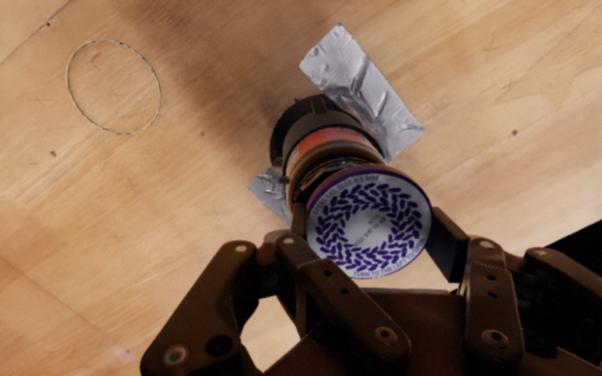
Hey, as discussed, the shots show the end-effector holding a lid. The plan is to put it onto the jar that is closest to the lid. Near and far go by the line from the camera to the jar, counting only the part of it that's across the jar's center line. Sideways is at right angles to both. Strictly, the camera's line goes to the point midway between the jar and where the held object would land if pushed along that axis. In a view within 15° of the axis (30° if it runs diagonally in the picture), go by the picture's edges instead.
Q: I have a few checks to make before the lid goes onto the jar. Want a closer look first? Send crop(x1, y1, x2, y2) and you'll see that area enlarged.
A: crop(280, 70, 500, 290)
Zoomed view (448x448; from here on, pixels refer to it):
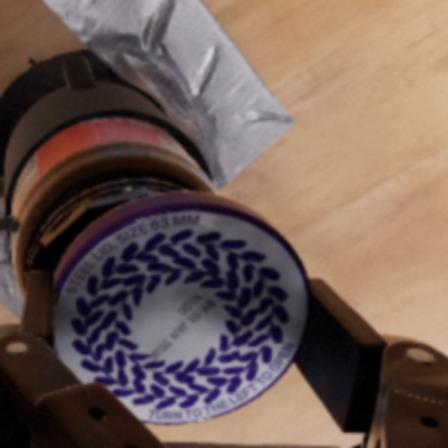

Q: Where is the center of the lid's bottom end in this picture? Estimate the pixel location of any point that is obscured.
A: (172, 305)

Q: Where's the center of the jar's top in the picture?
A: (137, 298)

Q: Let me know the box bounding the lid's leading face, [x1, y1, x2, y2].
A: [48, 190, 298, 401]

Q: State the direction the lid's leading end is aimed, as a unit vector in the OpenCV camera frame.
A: [0.01, -0.44, 0.90]

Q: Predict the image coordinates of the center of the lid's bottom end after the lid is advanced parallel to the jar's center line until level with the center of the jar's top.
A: (167, 295)

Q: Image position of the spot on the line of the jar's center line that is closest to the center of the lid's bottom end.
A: (141, 308)

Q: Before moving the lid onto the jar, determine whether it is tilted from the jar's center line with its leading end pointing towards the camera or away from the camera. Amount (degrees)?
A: towards, 2 degrees
